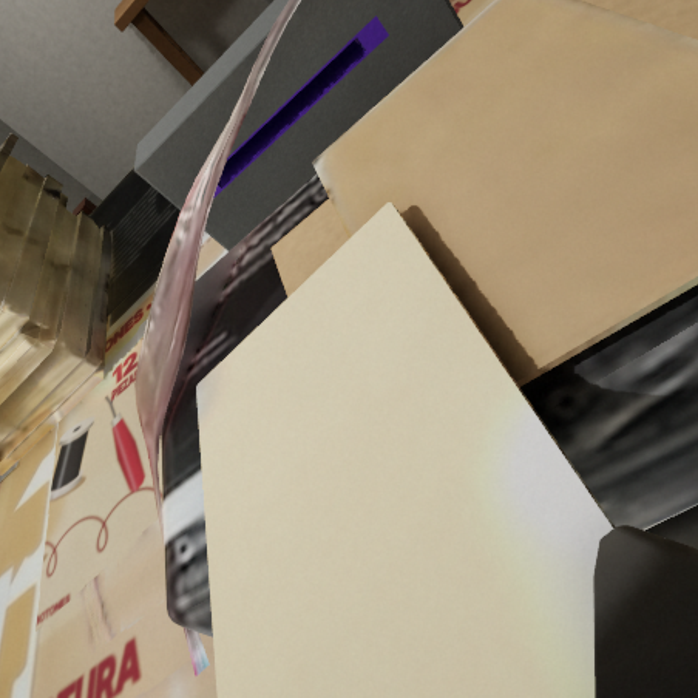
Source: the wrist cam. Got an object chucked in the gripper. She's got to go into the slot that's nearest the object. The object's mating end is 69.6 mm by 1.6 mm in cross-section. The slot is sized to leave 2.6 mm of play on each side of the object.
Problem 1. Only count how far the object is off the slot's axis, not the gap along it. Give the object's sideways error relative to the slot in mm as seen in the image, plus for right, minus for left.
-18.3 mm
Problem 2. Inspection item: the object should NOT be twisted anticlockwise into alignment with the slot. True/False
True
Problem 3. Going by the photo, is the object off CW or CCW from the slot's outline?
It's off 6° CCW.
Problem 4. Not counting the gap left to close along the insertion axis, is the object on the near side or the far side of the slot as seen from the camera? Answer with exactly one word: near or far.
far
